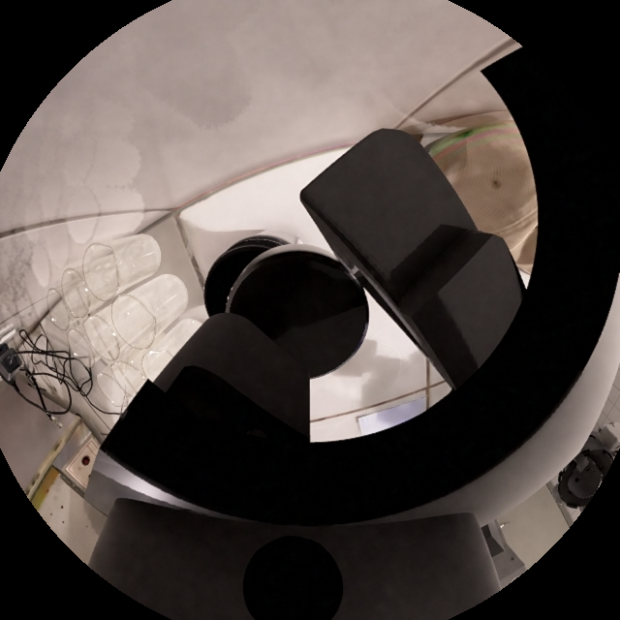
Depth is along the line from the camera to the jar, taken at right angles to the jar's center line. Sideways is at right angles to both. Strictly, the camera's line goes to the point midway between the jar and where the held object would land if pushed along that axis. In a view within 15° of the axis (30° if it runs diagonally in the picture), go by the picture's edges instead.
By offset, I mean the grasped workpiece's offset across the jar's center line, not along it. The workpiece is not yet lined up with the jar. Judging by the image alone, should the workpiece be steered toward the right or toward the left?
Toward the left
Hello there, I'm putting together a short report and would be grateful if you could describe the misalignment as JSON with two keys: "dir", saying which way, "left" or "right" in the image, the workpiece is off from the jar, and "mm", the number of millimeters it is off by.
{"dir": "right", "mm": 22}
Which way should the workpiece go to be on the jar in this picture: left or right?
left
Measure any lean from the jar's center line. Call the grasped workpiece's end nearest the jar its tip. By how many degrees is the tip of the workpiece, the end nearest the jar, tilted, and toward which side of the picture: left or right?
4° to the left
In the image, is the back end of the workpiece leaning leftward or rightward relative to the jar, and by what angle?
Rightward, 4°
